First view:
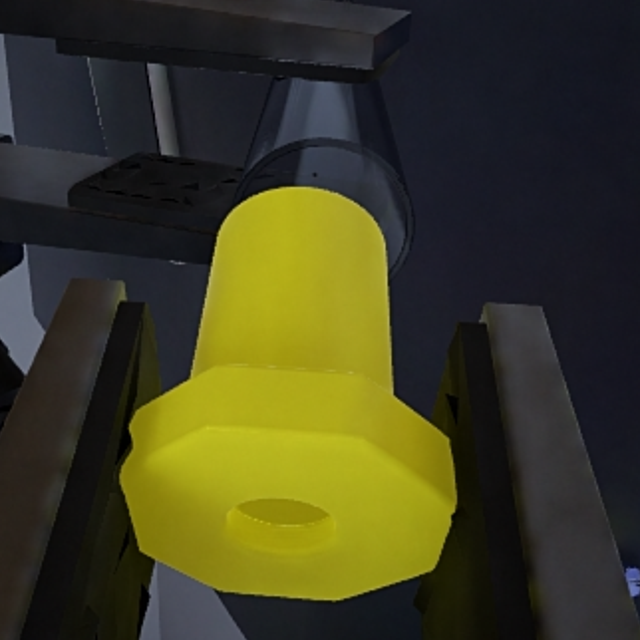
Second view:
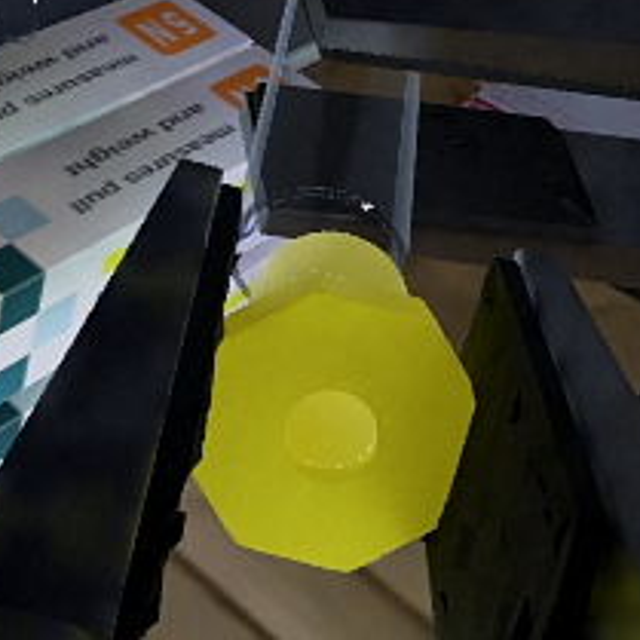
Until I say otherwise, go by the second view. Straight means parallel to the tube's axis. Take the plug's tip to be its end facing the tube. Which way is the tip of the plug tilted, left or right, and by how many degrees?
Left, 3 degrees
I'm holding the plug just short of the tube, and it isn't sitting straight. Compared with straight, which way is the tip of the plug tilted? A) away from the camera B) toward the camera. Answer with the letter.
A
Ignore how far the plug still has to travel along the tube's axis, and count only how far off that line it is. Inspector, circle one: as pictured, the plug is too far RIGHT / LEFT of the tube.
Right
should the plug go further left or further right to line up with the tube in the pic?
further left
